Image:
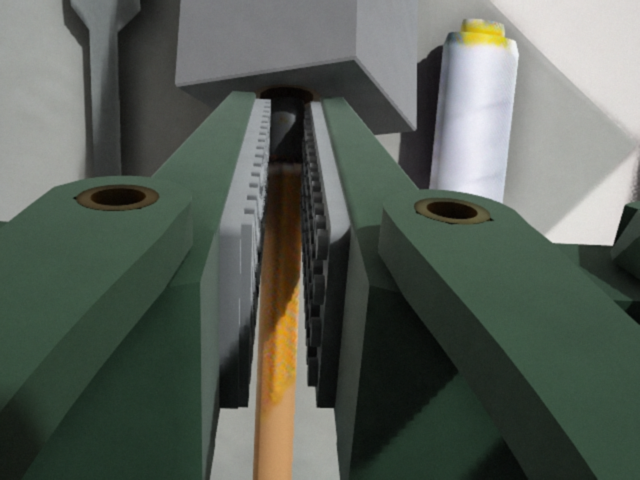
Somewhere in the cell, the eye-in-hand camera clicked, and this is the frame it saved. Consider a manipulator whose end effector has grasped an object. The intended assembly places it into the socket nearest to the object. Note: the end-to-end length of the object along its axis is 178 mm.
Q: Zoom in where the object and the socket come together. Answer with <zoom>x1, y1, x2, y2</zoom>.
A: <zoom>170, 20, 380, 230</zoom>
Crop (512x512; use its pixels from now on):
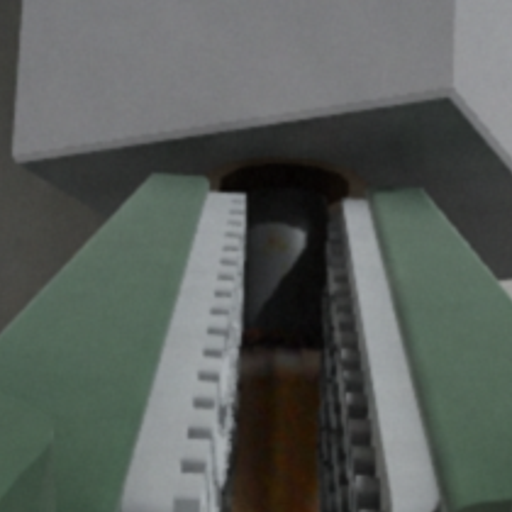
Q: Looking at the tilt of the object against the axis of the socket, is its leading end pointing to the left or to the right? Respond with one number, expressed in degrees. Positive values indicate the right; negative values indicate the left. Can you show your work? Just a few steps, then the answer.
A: Leading end at [286, 194]
20 mm back along its center line: [276, 434]
If it were straight, that would be at [277, 429]
The difference has a component of 0.0 px to the right
At about 12.14 px/mm, that's 0.0 / 12.14 = 0.0 mm
Its back end leans asin(0.0 / 20) = 0° that way
Final answer: 0
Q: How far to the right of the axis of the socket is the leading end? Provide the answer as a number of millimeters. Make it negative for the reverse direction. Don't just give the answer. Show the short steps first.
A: Leading end at [286, 194], socket at [285, 187]
Gap along the axis ≈ 1.3 mm
Pushed straight in, it lands at [287, 180]
Its miss has a component of 1.8 px to the right
Scale that way ≈ 11.92 px/mm
Offset = 1.8 / 11.92 = 0.2 mm
Final answer: 0.2
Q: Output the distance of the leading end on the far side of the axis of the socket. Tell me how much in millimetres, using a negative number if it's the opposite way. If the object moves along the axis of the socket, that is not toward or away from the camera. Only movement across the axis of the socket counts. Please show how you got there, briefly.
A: Leading end at [286, 194], socket at [285, 187]
Gap along the axis ≈ 1.3 mm
Pushed straight in, it lands at [287, 180]
Its miss has a component of 7.8 px nearer to the camera
Scale that way ≈ 4.46 px/mm
Offset = 7.8 / 4.46 = 1.7 mm
Final answer: -1.7
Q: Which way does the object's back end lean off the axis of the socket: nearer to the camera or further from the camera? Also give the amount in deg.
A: further, 10°
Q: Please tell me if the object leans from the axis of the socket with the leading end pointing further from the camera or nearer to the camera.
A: nearer
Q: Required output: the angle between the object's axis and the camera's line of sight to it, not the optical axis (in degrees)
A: 79°
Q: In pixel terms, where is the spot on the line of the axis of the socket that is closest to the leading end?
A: [284, 202]
